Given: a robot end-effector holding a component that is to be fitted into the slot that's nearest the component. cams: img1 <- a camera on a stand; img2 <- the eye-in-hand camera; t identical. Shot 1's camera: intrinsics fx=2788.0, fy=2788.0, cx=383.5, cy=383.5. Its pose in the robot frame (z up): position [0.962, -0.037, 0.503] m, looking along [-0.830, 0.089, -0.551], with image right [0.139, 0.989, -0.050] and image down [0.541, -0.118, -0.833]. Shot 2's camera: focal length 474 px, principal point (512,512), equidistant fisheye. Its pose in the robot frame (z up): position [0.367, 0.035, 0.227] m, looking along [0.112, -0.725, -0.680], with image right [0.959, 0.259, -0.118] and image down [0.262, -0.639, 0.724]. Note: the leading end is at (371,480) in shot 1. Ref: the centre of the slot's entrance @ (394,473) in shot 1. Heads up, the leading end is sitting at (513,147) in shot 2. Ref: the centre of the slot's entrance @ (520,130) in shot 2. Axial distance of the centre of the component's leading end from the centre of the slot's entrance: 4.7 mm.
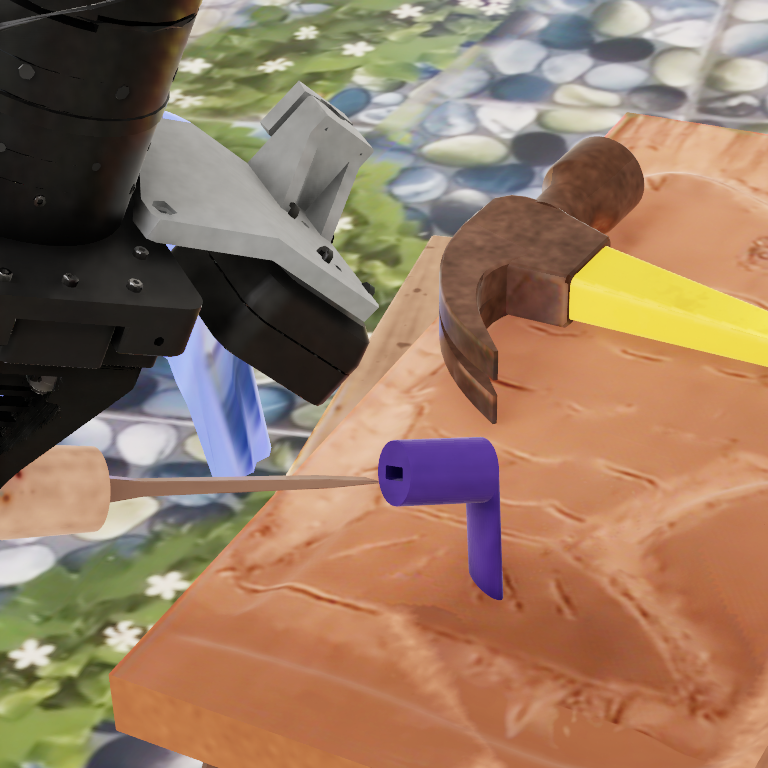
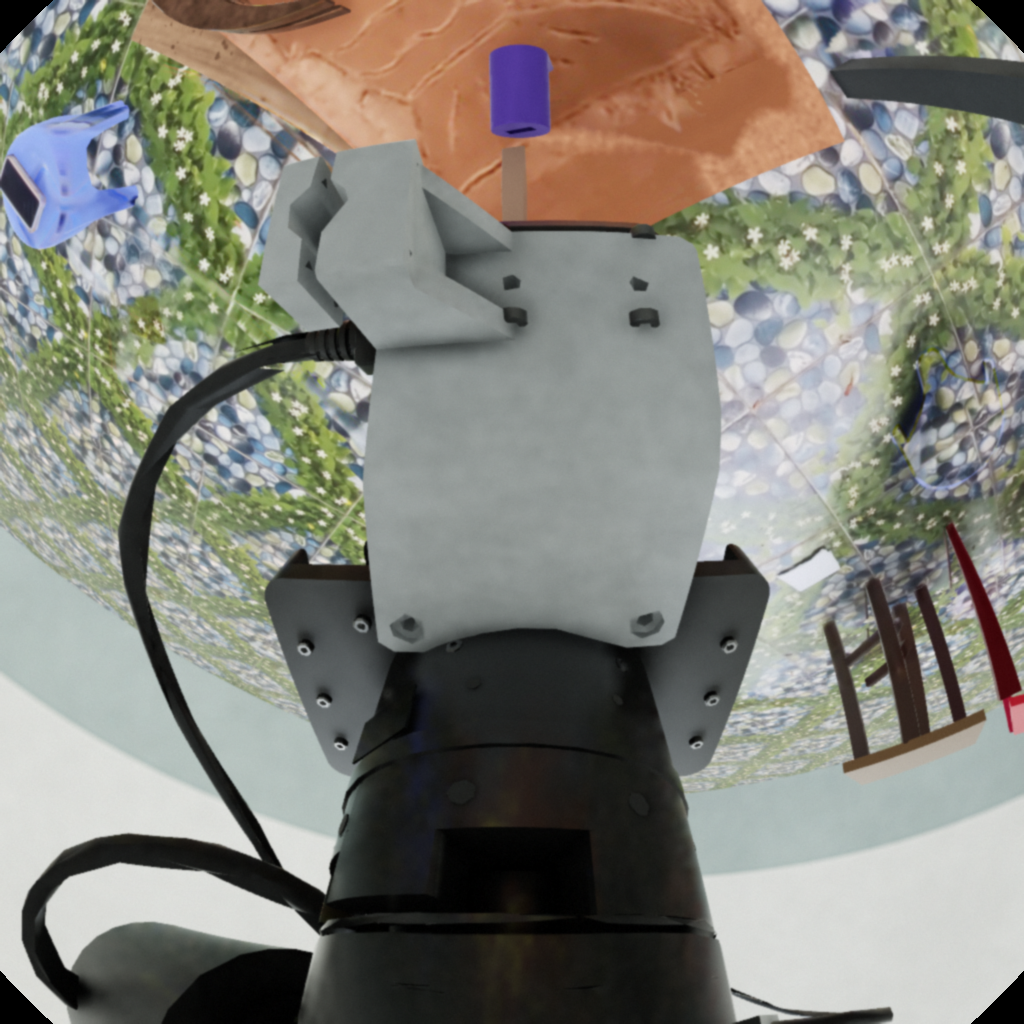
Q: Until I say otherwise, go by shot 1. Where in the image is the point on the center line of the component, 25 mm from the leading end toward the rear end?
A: (289,482)
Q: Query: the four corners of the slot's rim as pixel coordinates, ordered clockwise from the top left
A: (385,465), (402,467), (402,481), (385,478)
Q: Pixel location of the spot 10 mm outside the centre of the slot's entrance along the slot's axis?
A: (361,474)
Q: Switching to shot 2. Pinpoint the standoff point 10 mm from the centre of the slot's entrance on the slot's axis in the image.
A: (521,159)
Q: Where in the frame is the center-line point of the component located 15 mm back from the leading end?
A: (514,190)
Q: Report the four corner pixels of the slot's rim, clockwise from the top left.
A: (504,131), (530,126), (537,129), (511,134)
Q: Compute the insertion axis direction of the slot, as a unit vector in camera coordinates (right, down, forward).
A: [-0.02, -0.87, -0.49]
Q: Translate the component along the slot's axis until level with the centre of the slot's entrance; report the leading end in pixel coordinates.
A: (513,134)
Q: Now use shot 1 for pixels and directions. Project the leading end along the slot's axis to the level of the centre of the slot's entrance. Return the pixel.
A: (386,479)
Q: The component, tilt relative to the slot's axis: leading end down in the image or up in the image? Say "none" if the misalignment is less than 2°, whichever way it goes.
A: none
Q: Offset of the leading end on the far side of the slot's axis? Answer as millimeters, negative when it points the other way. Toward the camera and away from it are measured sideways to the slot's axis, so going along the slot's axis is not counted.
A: 4.2
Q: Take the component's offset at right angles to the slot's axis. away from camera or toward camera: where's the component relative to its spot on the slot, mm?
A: away from camera, 4.2 mm
